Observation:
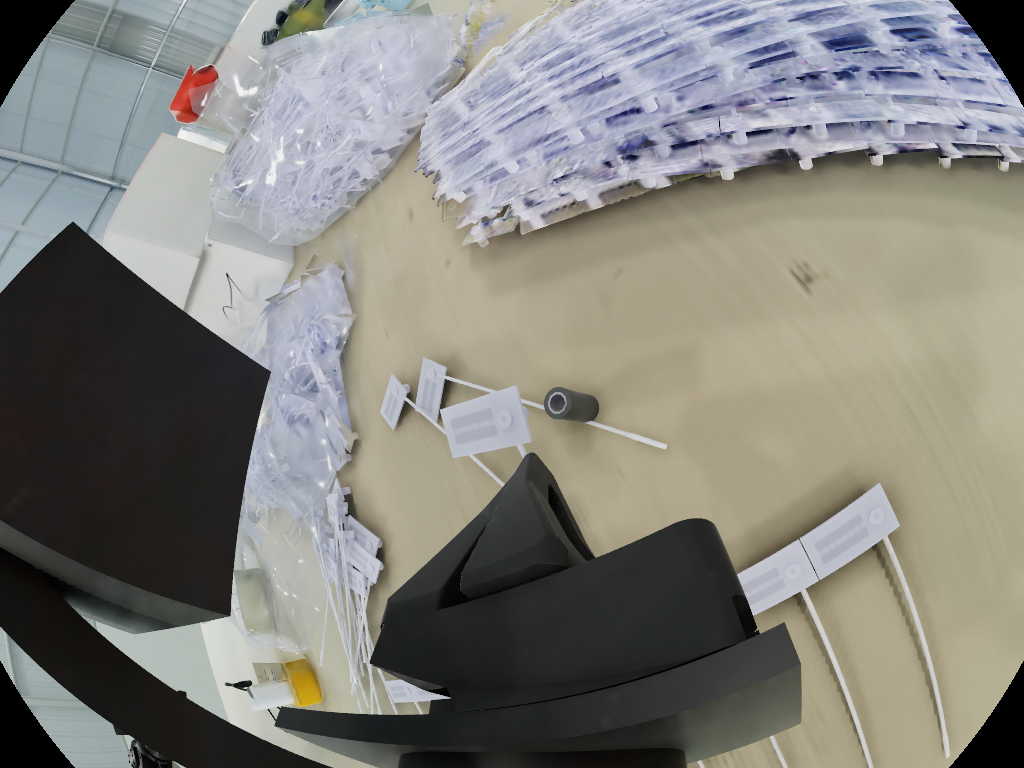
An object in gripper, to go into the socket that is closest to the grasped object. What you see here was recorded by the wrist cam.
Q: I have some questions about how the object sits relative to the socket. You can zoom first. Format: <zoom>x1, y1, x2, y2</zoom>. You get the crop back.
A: <zoom>500, 350, 610, 460</zoom>
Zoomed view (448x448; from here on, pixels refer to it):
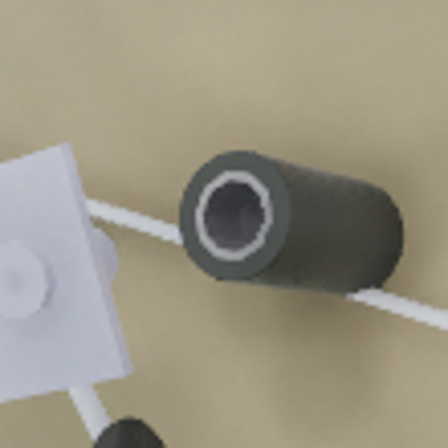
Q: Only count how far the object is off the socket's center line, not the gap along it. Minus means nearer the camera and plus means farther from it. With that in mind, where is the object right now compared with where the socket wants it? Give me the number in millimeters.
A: -4.1 mm
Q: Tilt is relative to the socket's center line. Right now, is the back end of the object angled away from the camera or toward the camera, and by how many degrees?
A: Toward the camera, 5 degrees
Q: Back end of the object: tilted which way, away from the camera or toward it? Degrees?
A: Toward the camera, 5°
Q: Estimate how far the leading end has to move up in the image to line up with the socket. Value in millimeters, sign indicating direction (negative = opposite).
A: 6.5
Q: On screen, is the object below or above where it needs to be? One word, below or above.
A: below
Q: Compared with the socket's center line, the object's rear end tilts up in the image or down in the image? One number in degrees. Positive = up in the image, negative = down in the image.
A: -13
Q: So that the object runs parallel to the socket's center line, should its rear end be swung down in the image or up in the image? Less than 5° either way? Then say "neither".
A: up
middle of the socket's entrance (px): (233, 215)
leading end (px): (90, 259)
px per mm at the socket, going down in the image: 9.2
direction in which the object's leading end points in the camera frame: [0.56, -0.10, 0.82]
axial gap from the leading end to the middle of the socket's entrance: 29.8 mm
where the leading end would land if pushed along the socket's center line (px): (255, 280)
